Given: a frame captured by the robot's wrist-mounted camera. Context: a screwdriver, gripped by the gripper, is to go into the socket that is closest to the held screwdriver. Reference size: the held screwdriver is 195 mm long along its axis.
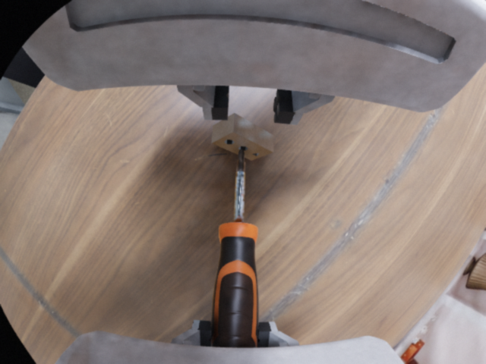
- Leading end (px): (241, 149)
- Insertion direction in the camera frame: [0.03, -0.94, 0.33]

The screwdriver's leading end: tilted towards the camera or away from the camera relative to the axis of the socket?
Away

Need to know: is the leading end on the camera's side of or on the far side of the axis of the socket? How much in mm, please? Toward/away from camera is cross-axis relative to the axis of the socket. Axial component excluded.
Far side, 1.7 mm
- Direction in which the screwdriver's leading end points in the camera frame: [0.03, -0.92, 0.39]
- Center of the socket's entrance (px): (243, 148)
